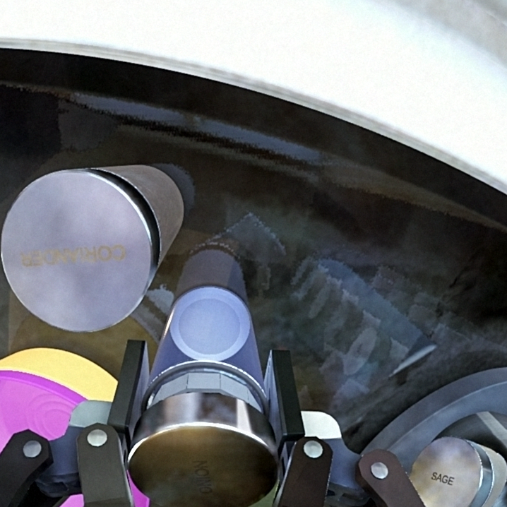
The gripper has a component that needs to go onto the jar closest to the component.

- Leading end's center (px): [204, 444]
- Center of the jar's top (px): [204, 436]
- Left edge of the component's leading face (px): [133, 440]
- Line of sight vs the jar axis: 40 degrees
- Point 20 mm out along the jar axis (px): [202, 482]
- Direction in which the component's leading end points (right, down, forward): [-0.03, -0.45, 0.89]
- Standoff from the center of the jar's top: 3.9 mm
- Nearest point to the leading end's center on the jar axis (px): [203, 444]
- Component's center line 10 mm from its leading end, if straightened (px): [203, 467]
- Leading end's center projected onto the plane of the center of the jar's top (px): [204, 436]

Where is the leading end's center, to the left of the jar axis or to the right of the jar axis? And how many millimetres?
Right, 0.1 mm

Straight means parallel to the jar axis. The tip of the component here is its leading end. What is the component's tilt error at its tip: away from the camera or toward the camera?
The tip is off by 7° toward the camera.
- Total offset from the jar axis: 0.1 mm
